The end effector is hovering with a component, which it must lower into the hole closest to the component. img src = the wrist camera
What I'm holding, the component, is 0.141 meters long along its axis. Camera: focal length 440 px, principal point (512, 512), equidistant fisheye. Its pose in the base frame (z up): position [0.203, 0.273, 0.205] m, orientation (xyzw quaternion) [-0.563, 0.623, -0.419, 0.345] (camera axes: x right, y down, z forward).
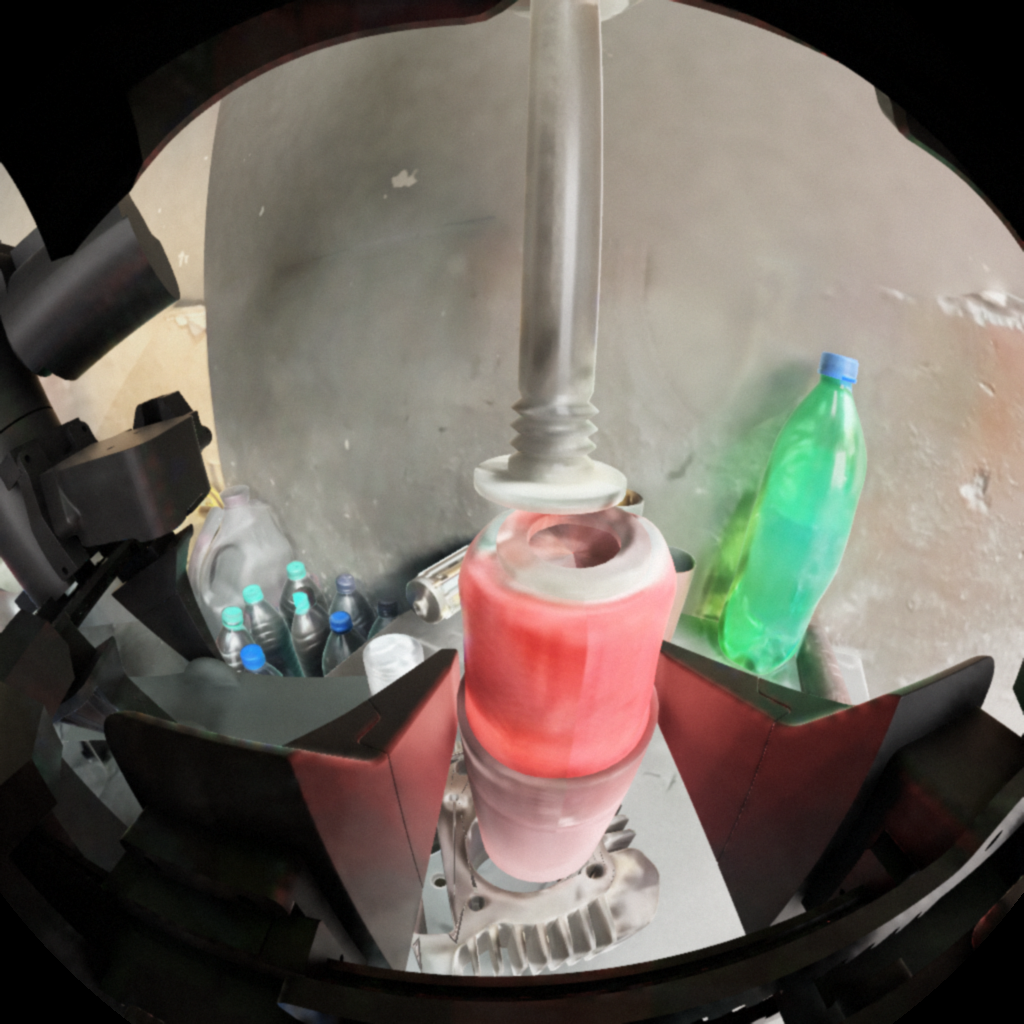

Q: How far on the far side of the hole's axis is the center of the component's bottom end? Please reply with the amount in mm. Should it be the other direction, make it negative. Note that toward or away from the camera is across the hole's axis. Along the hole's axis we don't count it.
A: -0.3
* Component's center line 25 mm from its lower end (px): (543, 808)
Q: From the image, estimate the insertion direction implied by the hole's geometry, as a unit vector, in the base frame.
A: [0.00, 0.00, -1.00]
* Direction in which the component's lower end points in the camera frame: [0.00, 0.87, 0.50]
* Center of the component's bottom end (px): (539, 829)
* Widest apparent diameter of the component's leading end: 116 px
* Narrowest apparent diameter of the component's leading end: 100 px
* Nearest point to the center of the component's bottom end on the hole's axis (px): (525, 827)
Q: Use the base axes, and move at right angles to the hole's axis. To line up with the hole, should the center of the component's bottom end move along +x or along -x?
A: +x
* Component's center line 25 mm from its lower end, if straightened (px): (546, 802)
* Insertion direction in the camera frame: [-0.04, 0.91, 0.41]
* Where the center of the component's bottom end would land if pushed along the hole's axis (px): (536, 845)
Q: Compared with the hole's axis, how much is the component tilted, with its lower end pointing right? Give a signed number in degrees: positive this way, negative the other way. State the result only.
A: 1
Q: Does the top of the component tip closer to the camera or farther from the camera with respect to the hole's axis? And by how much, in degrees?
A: 6° closer
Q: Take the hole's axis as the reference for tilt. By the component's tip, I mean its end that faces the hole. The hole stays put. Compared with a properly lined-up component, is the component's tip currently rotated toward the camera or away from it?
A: The tip is rotated 6° away from the camera.
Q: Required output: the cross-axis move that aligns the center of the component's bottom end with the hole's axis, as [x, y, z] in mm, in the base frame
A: [2.1, 5.3, 0.0]
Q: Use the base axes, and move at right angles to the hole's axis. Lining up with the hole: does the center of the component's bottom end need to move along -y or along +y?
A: +y
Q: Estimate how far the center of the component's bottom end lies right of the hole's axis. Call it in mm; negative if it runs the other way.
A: 5.7
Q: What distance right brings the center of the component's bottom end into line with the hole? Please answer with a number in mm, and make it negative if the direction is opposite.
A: -5.7
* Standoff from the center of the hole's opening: 18.1 mm
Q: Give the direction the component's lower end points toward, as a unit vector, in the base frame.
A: [0.09, -0.06, -0.99]
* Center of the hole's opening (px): (523, 843)
